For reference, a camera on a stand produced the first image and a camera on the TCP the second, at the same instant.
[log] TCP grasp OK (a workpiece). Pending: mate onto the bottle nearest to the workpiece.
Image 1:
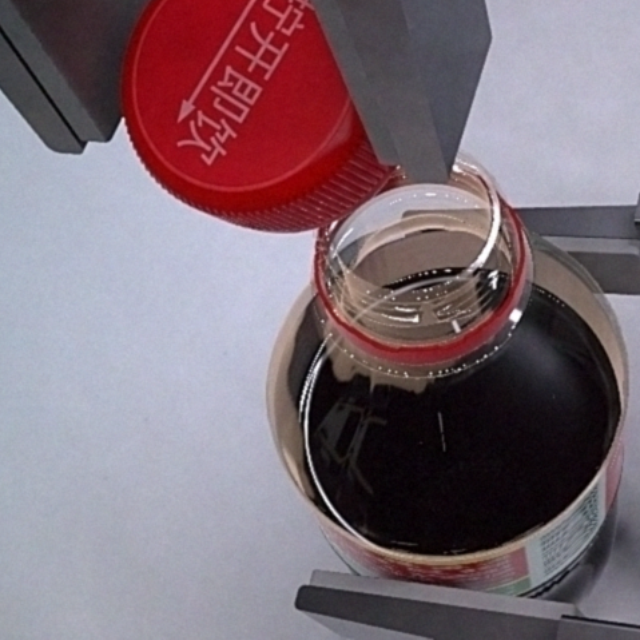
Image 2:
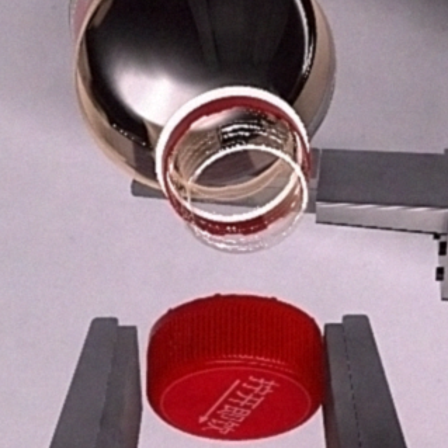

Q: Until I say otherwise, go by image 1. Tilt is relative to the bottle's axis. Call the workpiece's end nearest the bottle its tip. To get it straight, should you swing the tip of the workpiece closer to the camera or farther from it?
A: closer
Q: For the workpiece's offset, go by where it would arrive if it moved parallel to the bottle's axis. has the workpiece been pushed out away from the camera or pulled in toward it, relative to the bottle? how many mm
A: pulled in toward the camera, 1.9 mm
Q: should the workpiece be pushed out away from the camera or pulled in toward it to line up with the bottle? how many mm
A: pushed out away from the camera, 1.9 mm
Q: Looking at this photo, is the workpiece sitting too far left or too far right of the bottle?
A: It's sitting too far left.
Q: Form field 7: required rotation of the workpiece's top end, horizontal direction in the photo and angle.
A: Right, 17°
